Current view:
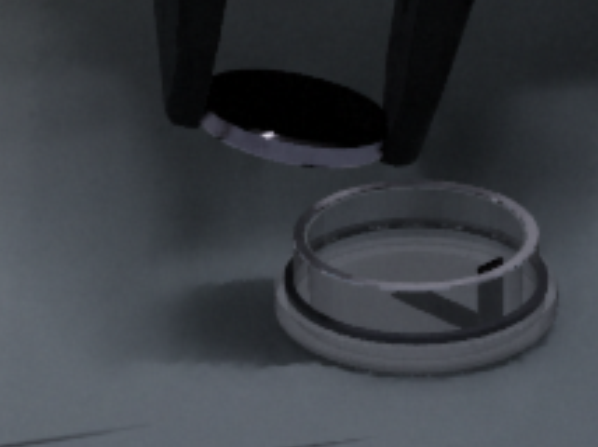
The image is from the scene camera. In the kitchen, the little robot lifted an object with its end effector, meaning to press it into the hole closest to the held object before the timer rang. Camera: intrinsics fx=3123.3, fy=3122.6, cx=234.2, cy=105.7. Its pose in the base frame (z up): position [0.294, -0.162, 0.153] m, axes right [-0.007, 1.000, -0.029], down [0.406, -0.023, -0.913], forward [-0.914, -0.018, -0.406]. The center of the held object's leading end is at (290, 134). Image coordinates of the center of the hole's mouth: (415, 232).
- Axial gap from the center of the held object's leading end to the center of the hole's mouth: 14 mm
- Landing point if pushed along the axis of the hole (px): (293, 254)
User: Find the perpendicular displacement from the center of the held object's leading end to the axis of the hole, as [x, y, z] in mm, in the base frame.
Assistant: [-4.5, 12.7, 0.0]
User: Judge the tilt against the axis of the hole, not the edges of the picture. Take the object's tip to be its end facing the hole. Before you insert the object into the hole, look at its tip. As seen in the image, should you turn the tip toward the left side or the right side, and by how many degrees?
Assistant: The right side, 12.0 degrees
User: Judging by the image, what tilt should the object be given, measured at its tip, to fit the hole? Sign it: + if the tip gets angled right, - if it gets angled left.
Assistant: 12.0°
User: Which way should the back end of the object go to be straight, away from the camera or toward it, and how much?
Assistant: Toward the camera, 3.9 degrees.
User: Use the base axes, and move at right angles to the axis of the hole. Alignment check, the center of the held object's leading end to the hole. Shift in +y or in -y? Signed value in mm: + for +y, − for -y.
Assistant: 13
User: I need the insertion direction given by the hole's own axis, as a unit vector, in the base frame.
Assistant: [0.00, 0.00, -1.00]
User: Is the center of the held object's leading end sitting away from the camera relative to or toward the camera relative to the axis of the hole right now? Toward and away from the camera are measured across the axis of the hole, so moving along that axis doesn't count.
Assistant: Toward
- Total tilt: 12.6 deg
